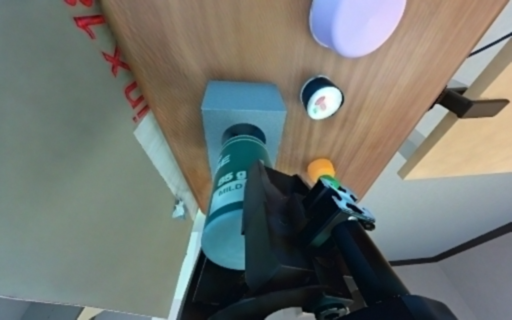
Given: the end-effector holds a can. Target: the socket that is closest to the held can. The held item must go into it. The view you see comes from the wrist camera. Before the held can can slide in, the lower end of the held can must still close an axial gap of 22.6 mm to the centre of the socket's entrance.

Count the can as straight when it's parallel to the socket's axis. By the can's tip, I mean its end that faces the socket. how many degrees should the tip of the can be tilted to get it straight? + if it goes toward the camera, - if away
+15.0°
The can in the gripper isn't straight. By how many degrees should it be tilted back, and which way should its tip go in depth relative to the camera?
15.0°, tip toward the camera
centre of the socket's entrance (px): [243, 142]
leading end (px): [244, 157]
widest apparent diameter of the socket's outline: 45 px
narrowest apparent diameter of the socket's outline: 35 px
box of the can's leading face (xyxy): [219, 134, 268, 177]
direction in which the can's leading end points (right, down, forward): [-0.08, -0.50, 0.86]
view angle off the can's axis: 29.3°
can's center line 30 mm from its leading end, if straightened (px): [245, 188]
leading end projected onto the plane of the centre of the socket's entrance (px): [243, 140]
